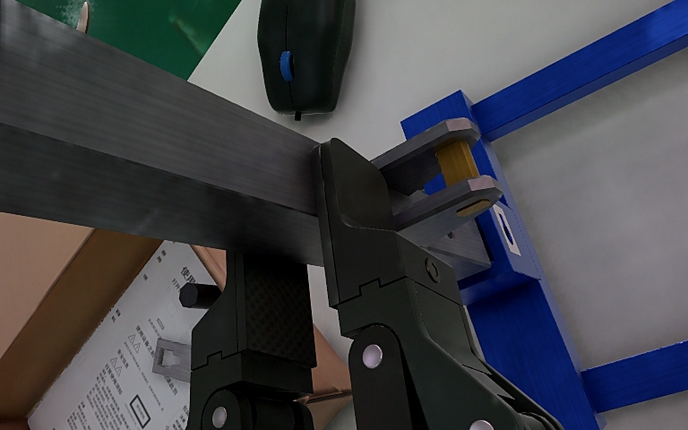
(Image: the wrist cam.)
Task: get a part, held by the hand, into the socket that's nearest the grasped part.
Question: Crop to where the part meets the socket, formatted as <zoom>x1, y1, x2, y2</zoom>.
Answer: <zoom>380, 190, 540, 350</zoom>
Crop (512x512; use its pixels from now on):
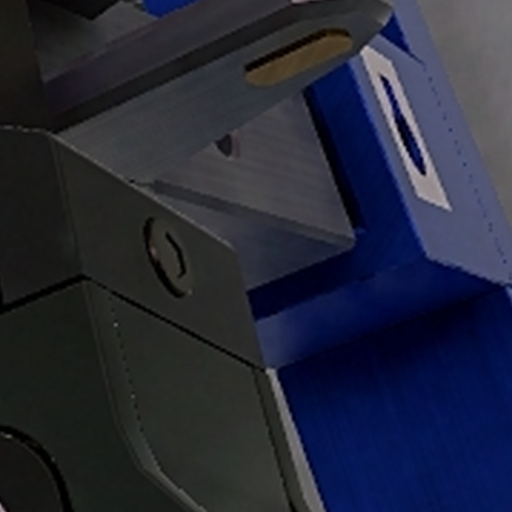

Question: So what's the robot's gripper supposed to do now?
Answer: Tilt the part's tail end 4° towards the camera, pivoting on its leading end. Shift the part 1.9 mm up in the image and 3.2 mm away from the camera. Then push it straight in.

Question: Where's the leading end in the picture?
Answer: (247, 195)

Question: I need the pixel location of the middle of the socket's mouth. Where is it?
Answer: (241, 175)

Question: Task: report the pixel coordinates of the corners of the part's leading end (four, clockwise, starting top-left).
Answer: (142, 148), (298, 77), (361, 247), (197, 312)

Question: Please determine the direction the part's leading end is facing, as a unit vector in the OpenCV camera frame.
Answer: [0.55, 0.17, 0.82]

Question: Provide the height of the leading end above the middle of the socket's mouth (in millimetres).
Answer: 4.5 mm

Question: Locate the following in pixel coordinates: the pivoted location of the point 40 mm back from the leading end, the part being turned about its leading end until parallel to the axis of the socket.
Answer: (104, 145)

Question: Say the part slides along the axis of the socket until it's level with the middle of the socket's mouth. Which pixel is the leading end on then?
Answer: (261, 200)

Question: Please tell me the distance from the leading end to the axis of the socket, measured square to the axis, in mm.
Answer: 3.7 mm
